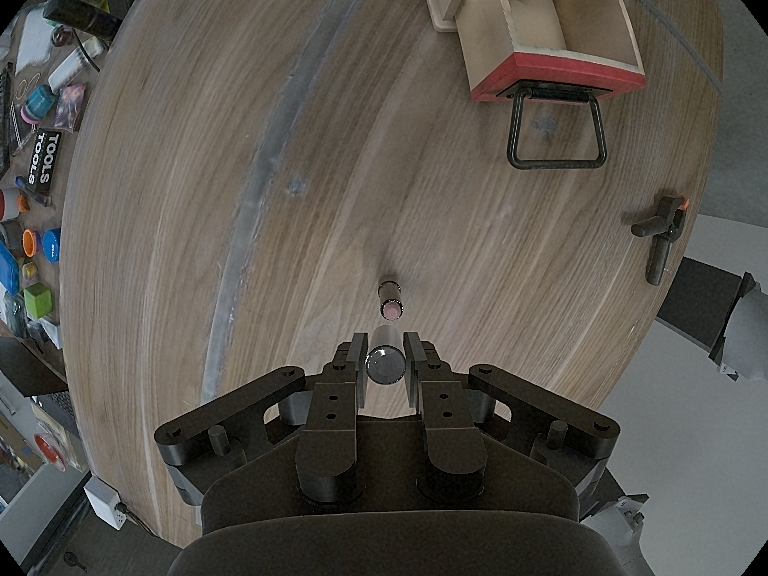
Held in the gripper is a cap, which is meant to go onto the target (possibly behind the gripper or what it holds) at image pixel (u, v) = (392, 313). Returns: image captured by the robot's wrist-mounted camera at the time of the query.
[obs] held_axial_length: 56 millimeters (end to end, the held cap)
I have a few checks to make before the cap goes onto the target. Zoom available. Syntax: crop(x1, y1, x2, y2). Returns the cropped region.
crop(340, 280, 440, 380)
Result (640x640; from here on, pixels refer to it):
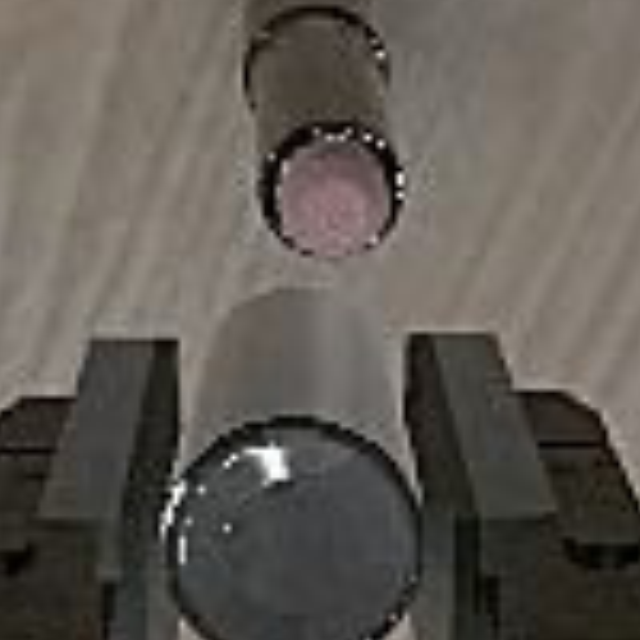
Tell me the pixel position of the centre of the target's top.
(335, 215)
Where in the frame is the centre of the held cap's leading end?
(295, 384)
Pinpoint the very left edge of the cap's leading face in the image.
(197, 394)
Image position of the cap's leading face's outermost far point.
(306, 478)
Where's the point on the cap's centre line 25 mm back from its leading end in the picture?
(295, 444)
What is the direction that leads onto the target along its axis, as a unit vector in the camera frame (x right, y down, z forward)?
[-0.03, -0.30, 0.96]
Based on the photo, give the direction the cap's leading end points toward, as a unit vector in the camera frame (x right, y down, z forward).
[0.01, -0.04, 1.00]
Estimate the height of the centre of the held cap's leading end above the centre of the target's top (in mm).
25
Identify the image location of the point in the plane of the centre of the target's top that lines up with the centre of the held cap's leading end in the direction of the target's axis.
(287, 277)
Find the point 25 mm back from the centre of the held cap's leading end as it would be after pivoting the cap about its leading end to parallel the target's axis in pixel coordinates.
(306, 517)
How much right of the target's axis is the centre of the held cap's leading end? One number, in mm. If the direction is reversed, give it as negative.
-6
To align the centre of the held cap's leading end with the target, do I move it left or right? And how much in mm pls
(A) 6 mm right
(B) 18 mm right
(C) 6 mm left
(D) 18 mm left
A
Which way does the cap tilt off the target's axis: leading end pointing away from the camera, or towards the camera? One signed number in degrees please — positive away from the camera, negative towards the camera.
+15.2
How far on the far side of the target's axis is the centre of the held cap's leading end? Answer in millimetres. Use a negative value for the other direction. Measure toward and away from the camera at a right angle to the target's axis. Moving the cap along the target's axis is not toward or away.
+6
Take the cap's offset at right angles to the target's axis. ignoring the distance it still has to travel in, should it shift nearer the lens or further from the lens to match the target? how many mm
nearer the lens, 6 mm
